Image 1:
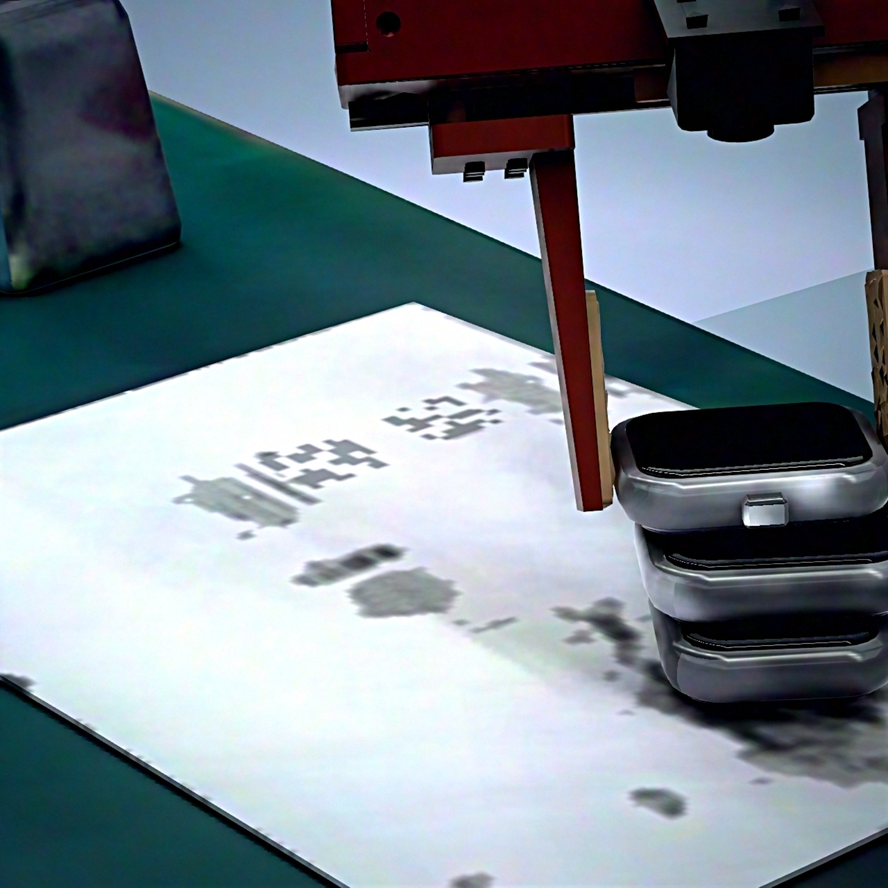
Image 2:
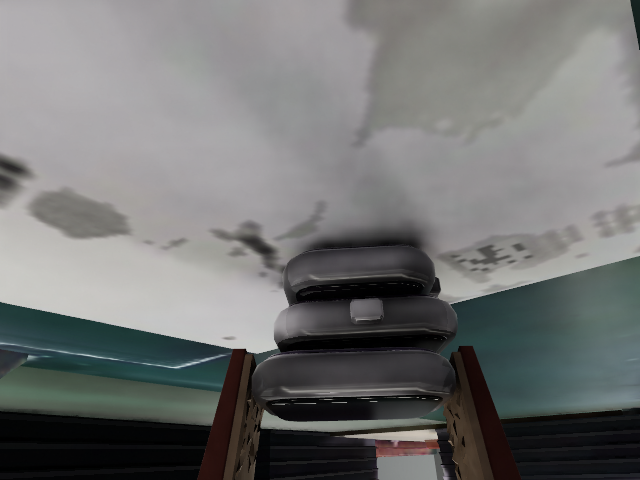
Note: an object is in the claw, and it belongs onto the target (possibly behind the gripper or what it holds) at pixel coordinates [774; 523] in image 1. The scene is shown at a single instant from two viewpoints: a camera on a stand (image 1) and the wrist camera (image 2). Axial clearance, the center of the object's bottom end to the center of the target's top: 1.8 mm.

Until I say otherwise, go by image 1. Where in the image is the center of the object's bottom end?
(748, 505)

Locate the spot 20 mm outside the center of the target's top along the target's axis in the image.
(774, 423)

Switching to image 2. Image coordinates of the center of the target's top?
(364, 356)

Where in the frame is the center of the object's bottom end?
(350, 359)

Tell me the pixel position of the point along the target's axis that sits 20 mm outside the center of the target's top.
(370, 430)

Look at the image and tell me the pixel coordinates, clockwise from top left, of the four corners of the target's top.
(282, 345), (454, 336), (428, 365), (296, 371)

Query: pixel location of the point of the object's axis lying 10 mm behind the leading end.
(352, 396)

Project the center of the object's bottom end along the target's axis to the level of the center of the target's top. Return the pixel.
(350, 353)

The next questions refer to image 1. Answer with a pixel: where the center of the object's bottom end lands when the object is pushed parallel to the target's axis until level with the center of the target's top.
(748, 514)

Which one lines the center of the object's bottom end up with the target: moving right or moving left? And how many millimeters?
5 mm right

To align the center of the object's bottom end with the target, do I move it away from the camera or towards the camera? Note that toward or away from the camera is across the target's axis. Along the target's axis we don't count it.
towards

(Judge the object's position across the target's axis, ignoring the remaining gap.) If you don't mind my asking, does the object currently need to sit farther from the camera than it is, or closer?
closer

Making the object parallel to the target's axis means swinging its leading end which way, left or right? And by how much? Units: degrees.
1° left

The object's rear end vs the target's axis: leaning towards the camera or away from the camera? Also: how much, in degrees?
2° away

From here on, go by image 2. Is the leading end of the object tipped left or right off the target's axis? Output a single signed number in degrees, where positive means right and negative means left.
+1
